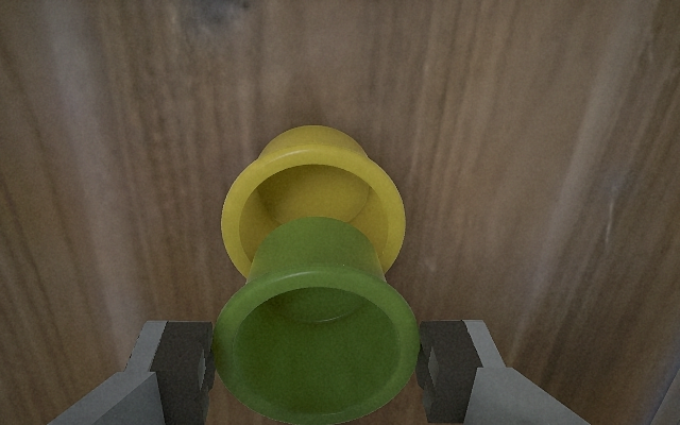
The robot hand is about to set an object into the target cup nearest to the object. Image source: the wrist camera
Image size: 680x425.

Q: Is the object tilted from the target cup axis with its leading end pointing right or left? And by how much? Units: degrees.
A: Right, 0.2 degrees

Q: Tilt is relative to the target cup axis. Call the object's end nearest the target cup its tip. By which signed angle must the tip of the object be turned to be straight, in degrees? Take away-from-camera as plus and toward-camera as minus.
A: -1.5°

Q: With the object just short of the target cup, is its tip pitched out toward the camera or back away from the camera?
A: Back away from the camera

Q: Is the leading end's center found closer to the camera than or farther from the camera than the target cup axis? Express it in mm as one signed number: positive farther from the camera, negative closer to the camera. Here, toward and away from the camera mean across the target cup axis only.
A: +13

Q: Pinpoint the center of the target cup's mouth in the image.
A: x=314, y=233

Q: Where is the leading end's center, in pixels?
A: x=316, y=271

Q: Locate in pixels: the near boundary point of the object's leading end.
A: x=315, y=215

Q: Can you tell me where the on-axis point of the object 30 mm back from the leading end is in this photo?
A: x=316, y=338

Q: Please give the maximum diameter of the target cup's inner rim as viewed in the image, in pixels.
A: 150 px

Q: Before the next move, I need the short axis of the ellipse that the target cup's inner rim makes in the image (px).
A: 126 px

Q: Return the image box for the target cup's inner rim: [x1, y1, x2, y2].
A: [239, 164, 388, 292]

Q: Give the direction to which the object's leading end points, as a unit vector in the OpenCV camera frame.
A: [-0.05, -0.47, 0.88]

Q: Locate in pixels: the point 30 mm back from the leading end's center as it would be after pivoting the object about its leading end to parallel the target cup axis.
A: x=317, y=341

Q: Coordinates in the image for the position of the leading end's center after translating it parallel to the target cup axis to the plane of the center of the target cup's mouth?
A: x=316, y=269

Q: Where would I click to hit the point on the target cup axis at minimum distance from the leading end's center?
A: x=314, y=235
